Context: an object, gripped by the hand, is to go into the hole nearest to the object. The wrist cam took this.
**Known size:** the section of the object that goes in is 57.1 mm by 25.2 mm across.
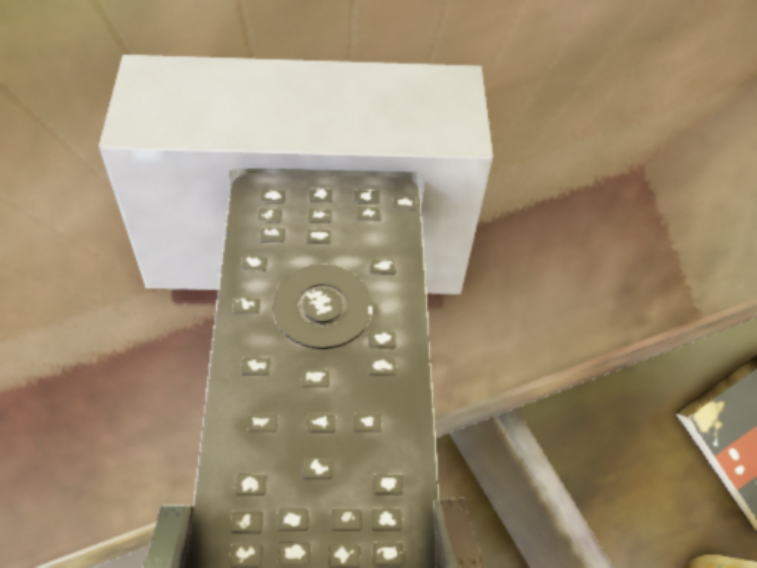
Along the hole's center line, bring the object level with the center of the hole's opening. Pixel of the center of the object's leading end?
(326, 196)

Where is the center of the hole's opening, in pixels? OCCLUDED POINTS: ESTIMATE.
(327, 200)

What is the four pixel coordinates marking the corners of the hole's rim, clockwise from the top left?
(227, 167), (426, 172), (418, 230), (236, 226)

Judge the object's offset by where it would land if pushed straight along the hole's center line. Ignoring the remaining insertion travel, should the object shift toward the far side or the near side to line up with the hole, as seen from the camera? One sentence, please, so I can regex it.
It should shift toward the far side.

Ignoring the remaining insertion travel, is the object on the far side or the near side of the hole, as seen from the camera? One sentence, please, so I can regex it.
It is on the near side.

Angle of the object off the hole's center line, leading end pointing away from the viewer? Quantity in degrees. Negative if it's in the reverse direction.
0

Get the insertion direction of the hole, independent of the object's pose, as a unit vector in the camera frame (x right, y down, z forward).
[-0.01, -0.82, 0.57]

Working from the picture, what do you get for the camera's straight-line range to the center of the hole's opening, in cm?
25.6 cm

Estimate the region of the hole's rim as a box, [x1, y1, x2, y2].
[227, 167, 426, 230]

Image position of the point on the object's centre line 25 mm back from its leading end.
(324, 262)

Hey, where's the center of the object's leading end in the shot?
(326, 198)

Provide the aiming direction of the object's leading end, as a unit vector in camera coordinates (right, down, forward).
[-0.02, -0.82, 0.57]

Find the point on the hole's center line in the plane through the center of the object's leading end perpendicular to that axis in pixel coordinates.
(327, 202)

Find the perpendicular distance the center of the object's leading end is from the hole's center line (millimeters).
2
